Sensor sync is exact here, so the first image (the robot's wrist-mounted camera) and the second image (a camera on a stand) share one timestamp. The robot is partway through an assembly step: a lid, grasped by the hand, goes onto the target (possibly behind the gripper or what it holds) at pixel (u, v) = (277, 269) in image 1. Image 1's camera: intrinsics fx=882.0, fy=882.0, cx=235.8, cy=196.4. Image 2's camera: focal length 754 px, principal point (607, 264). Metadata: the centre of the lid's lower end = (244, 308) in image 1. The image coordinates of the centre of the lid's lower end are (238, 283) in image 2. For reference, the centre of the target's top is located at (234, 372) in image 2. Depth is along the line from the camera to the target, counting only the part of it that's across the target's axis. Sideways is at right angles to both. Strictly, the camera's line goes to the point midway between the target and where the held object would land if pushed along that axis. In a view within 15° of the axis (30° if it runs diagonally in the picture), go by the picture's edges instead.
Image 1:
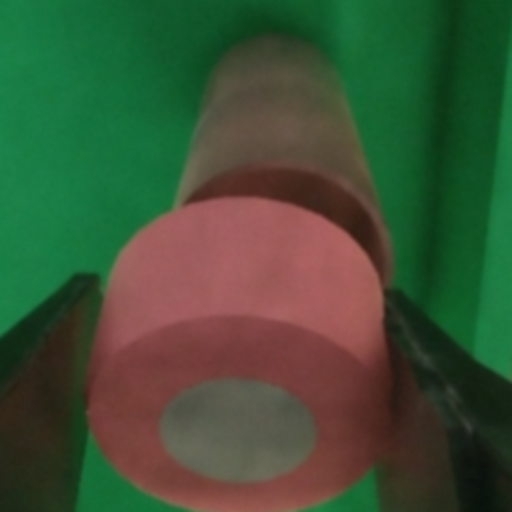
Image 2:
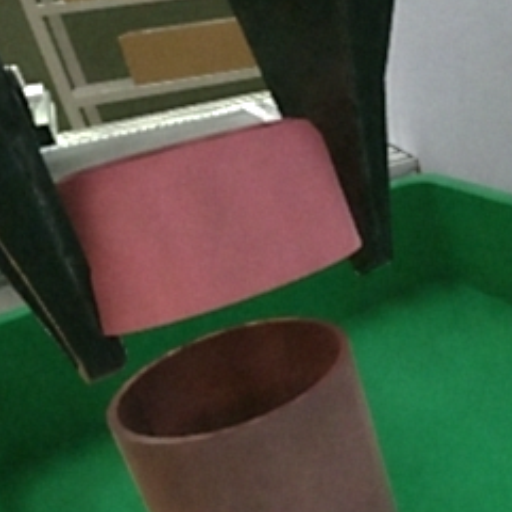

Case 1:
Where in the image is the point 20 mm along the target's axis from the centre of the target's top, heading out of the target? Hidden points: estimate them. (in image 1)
(278, 325)
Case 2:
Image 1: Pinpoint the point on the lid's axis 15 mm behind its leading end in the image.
(240, 378)
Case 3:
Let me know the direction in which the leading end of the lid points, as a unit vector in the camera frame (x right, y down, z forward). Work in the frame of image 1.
[0.04, -0.58, 0.81]
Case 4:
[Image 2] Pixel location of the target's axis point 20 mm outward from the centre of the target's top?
(198, 274)
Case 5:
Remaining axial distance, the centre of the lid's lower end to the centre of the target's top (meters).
0.0160 m
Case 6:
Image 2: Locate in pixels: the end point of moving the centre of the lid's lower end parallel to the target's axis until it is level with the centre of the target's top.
(264, 360)
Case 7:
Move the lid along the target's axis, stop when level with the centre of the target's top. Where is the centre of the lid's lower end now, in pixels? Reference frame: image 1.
(246, 265)
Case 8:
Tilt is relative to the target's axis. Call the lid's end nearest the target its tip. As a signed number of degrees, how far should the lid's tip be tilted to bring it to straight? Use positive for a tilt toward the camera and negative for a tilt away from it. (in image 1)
-14°
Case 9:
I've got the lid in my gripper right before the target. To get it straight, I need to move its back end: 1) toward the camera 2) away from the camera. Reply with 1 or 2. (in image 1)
1
